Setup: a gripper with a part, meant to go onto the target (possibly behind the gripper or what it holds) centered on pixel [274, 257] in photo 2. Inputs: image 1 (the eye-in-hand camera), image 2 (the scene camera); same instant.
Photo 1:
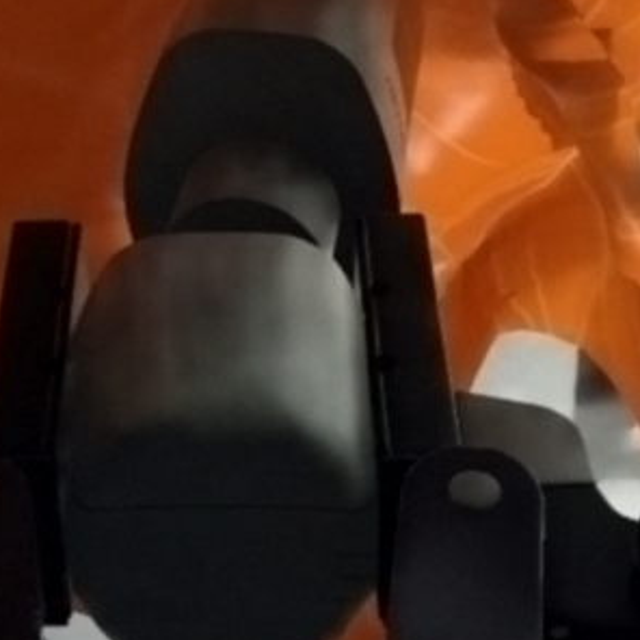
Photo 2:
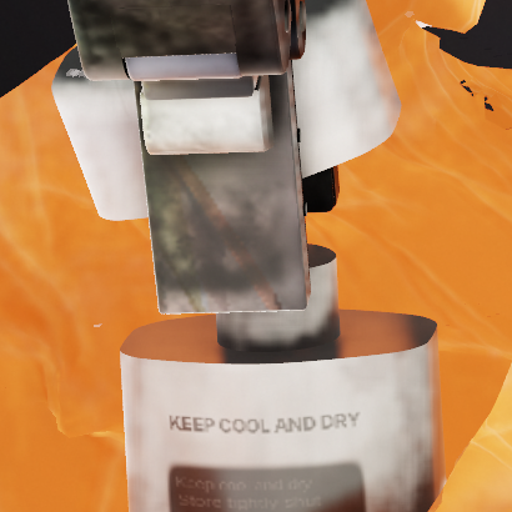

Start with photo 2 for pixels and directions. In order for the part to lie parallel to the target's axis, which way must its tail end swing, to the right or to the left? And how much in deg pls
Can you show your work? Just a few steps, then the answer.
Leading end at (250, 159)
10 mm back along its center line: (227, 96)
If it were straight, that would be at (246, 90)
The difference has a component of 19.3 px to the left
At about 7.05 px/mm, that's 19.3 / 7.05 = 2.7 mm
Its tail end leans asin(2.7 / 10) = 16° that way, so its leading end points to the right
Final answer: Right, 16 degrees
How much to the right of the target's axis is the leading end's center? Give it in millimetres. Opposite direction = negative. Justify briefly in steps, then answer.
Leading end at (250, 159), target at (274, 257)
Gap along the axis ≈ 14.6 mm
Pushed straight on, it lands at (256, 258)
Its miss has a component of 18.5 px to the left
Scale that way ≈ 6.99 px/mm
Offset = 18.5 / 6.99 = 2.6 mm
Final answer: -2.6
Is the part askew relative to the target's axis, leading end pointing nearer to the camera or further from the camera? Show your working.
If it were straight, the part would be seen about 78° from end-on
It's seen about 71° from end-on
Its tail end leans 78 - 71 = 7° nearer to the camera, so its leading end points further from the camera
Final answer: Further
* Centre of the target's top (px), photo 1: (242, 267)
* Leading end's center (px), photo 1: (222, 375)
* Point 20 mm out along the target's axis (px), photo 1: (209, 390)
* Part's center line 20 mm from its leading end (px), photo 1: (223, 553)
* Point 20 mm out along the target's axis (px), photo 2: (266, 121)
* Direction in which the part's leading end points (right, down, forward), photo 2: [0.30, 0.89, 0.35]
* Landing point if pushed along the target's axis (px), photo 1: (245, 287)
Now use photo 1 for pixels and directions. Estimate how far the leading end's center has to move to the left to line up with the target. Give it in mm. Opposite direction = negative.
0.8
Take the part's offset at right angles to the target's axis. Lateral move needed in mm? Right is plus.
-0.8 mm
